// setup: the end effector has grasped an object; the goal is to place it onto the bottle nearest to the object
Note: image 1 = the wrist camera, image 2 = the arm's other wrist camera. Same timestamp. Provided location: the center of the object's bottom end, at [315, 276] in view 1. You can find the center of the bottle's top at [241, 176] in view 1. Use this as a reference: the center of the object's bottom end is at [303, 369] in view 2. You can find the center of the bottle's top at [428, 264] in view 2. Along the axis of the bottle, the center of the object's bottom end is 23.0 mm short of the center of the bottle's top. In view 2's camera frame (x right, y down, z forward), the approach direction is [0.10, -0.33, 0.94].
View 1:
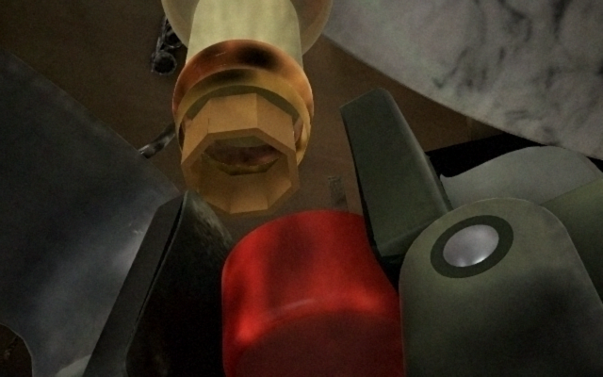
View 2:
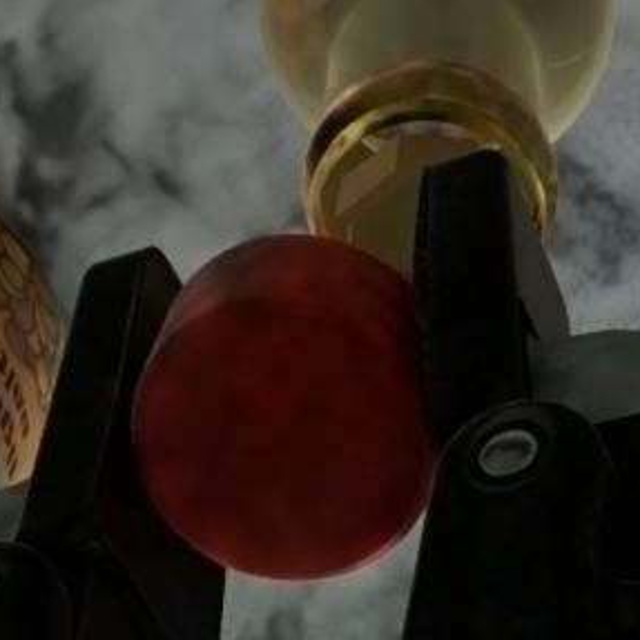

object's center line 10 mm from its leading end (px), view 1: [326, 341]
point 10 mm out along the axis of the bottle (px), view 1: [241, 219]
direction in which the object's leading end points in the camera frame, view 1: [-0.11, -0.66, 0.74]
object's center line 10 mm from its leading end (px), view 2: [289, 424]
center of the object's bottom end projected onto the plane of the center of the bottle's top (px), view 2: [323, 258]
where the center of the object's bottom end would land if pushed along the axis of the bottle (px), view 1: [302, 168]

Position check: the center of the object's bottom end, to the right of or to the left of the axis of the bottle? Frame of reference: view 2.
left

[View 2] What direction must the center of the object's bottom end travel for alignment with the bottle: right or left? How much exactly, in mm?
9.9 mm right

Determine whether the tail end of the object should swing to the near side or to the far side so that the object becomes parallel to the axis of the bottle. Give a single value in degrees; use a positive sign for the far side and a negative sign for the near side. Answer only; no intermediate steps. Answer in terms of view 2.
1

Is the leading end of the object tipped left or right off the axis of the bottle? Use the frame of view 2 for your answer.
right

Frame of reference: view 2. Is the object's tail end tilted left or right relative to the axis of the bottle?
left
